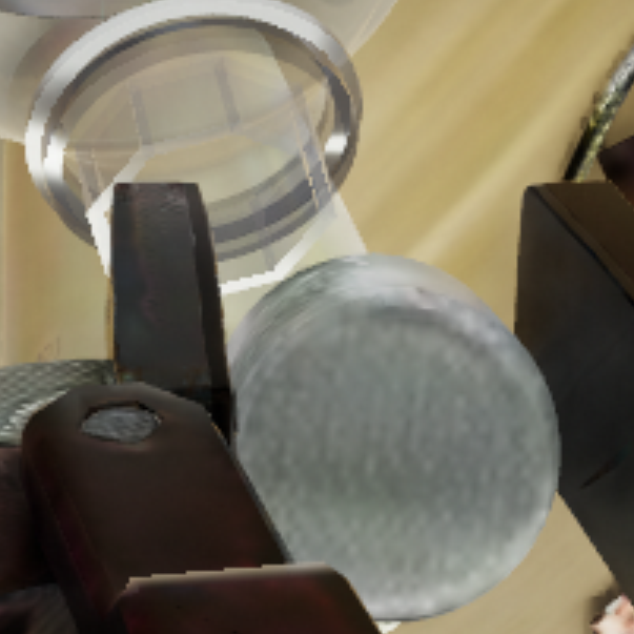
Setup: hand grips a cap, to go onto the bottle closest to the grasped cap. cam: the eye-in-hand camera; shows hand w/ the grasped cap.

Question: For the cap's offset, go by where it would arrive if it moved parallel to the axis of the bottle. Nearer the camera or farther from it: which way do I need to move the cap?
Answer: Nearer the camera.
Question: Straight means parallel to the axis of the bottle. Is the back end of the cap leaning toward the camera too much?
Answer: Yes
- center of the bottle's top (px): (213, 215)
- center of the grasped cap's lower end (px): (368, 412)
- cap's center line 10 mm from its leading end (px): (396, 466)
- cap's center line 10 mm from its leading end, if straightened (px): (401, 520)
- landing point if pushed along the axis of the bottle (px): (326, 271)
